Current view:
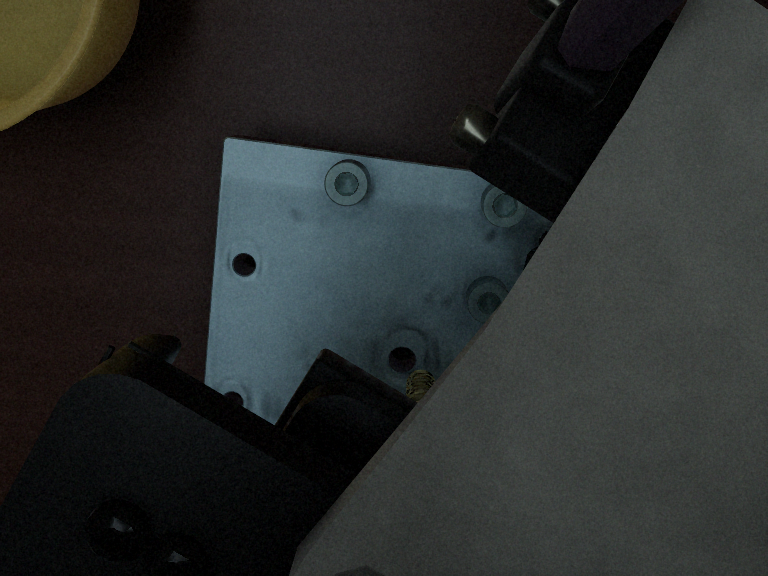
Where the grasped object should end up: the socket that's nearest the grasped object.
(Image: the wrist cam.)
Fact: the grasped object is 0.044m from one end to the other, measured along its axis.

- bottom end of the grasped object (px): x=422, y=381
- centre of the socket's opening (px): x=401, y=360
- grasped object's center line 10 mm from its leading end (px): x=421, y=394
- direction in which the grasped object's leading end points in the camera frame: [0.06, -0.23, 0.97]
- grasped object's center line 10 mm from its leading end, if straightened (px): x=422, y=394
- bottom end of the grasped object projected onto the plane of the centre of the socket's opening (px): x=422, y=347
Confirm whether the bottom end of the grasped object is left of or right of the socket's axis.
right
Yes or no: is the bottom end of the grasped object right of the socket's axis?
yes
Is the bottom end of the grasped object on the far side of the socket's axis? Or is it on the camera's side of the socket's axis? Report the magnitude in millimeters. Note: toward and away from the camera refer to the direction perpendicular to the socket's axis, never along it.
camera's side, 4.4 mm
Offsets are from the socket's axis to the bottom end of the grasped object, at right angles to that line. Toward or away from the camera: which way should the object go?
Away from the camera
